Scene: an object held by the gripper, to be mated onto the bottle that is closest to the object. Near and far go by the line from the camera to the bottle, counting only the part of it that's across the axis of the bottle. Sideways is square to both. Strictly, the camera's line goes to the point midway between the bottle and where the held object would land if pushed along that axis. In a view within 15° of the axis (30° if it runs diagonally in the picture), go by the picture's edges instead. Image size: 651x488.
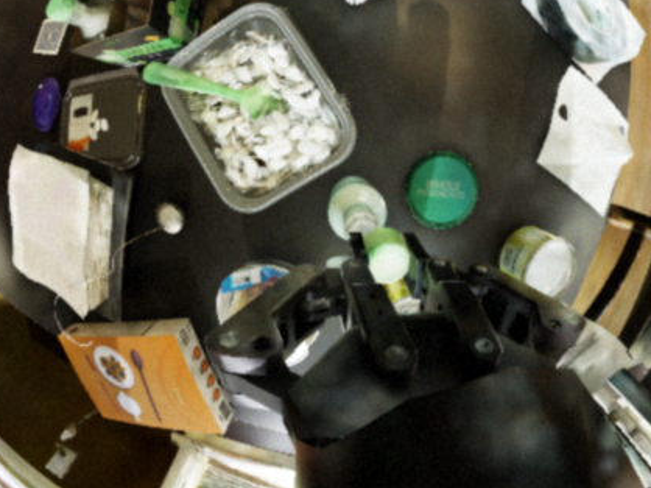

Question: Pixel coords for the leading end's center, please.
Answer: [381, 247]

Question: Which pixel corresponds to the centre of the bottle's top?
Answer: [364, 235]

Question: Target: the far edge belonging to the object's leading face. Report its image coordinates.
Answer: [388, 265]

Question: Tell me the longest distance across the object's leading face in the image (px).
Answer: 45

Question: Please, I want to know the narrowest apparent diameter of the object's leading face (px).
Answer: 39

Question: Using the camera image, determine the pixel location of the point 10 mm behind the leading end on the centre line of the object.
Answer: [384, 256]

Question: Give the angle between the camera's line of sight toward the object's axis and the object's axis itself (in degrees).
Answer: 30

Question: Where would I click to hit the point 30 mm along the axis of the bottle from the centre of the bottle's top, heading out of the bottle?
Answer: [368, 251]

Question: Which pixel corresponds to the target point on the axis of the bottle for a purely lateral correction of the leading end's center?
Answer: [366, 242]

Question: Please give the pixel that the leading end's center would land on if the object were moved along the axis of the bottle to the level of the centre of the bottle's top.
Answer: [378, 240]

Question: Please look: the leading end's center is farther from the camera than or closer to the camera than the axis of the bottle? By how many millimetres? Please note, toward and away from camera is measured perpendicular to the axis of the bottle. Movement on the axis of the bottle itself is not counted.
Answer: 6.0 mm farther

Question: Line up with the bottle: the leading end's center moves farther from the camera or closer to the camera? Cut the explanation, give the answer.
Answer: closer

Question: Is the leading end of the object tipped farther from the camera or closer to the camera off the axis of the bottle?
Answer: closer

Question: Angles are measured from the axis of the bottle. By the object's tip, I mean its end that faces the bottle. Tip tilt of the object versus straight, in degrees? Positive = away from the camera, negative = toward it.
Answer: -10°
